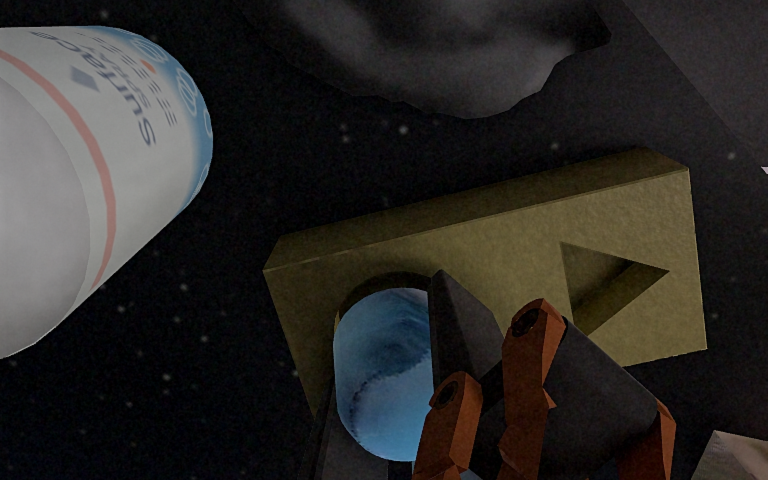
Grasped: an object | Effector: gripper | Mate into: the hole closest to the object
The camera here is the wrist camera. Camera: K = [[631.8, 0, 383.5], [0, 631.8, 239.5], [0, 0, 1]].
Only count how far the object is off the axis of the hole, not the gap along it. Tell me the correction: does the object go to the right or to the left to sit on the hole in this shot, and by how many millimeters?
To the right, 1 millimeter
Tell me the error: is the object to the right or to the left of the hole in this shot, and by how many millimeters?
To the left, 1 millimeter
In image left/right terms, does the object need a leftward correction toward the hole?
No
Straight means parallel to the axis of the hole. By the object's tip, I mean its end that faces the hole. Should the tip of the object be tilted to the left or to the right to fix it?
The tip should be tilted to the right.
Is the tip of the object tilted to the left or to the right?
The tip is tilted to the left.
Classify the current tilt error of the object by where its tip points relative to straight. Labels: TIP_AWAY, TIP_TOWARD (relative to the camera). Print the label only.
TIP_TOWARD
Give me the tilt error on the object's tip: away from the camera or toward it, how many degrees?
Toward the camera, 7°
